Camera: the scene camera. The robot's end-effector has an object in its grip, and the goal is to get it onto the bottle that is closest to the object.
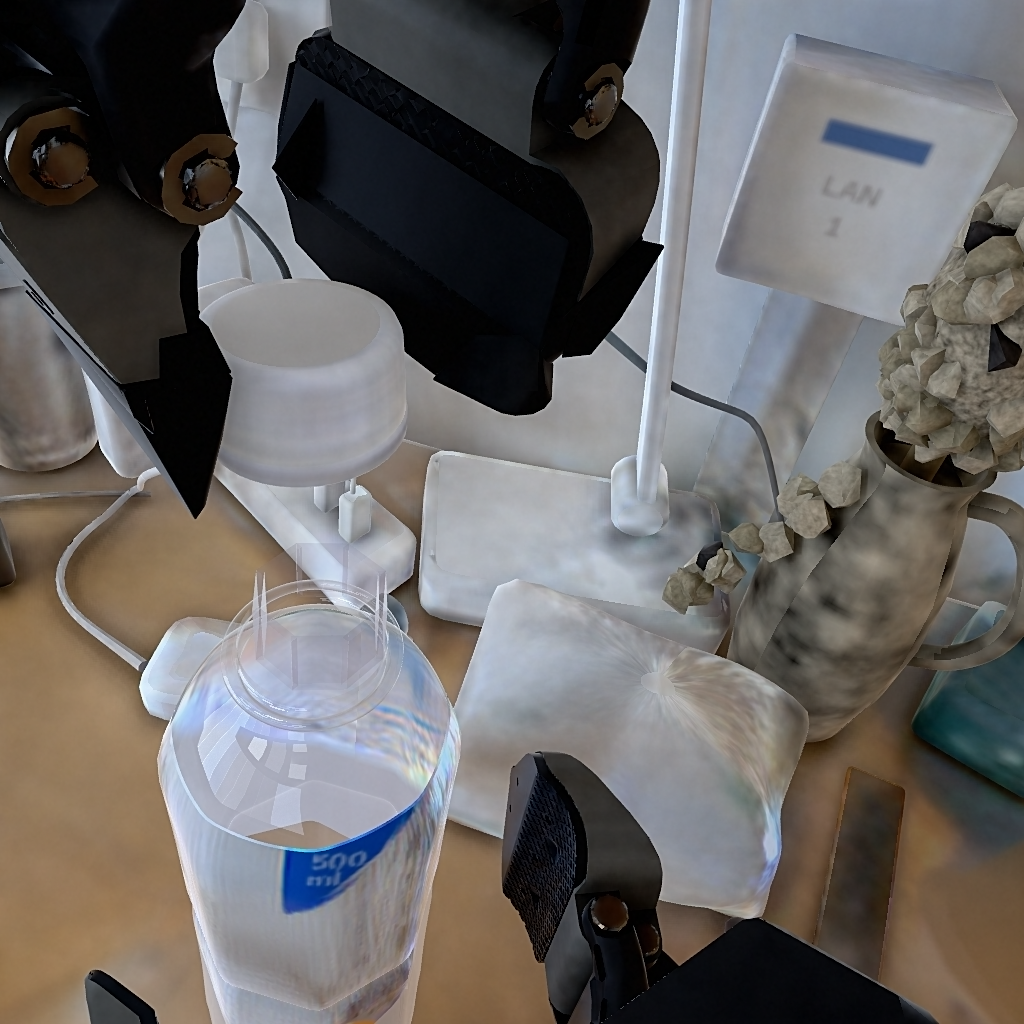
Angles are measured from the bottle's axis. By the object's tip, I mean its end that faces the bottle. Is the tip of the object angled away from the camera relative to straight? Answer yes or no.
no
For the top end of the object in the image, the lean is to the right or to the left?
left
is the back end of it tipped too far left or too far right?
left
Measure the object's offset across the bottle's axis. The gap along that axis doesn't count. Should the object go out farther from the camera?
No
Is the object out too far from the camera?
Yes
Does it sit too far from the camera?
Yes.
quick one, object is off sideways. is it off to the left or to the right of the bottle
to the left
